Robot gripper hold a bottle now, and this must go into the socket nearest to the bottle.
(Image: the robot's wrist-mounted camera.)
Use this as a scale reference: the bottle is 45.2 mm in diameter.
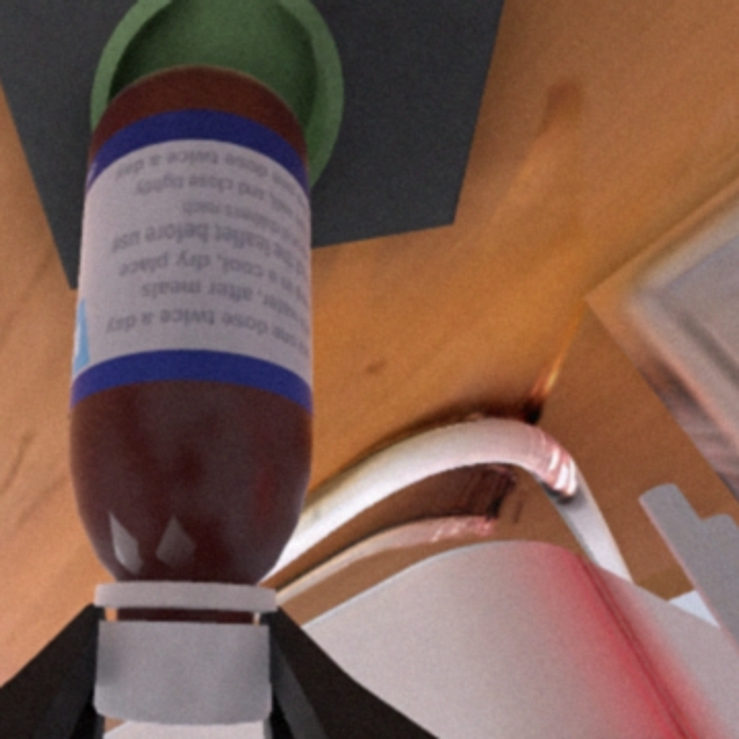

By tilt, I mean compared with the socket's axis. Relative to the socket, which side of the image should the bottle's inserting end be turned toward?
Left
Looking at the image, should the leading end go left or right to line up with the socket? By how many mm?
5 mm right
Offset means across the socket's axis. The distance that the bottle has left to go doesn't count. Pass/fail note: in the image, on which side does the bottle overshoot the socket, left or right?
Left
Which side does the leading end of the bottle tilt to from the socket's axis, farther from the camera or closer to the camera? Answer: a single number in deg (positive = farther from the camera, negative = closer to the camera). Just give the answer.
-22
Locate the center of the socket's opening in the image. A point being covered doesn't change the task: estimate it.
(217, 125)
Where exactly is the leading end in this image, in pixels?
(198, 150)
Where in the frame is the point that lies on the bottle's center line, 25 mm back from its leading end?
(195, 257)
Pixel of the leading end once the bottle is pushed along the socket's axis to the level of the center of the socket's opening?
(194, 128)
